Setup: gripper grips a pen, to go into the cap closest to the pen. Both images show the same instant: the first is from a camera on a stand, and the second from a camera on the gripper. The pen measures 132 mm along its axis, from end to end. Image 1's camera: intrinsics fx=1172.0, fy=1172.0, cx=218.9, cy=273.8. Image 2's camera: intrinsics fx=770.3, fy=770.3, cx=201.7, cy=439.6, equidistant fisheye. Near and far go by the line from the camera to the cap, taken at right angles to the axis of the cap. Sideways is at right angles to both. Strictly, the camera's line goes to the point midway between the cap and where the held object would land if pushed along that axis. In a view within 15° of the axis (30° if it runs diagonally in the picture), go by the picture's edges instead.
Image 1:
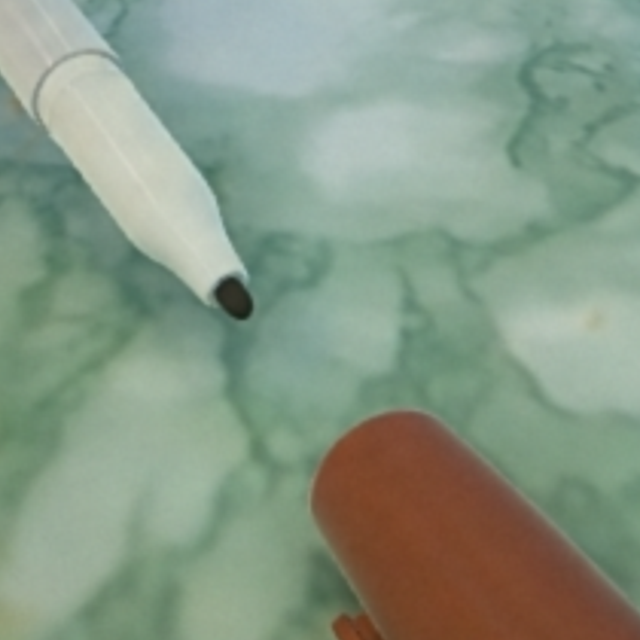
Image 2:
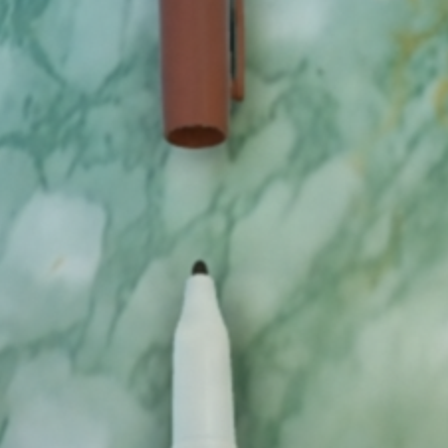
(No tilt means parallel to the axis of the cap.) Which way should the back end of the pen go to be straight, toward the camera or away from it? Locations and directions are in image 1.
Away from the camera, by 15°.
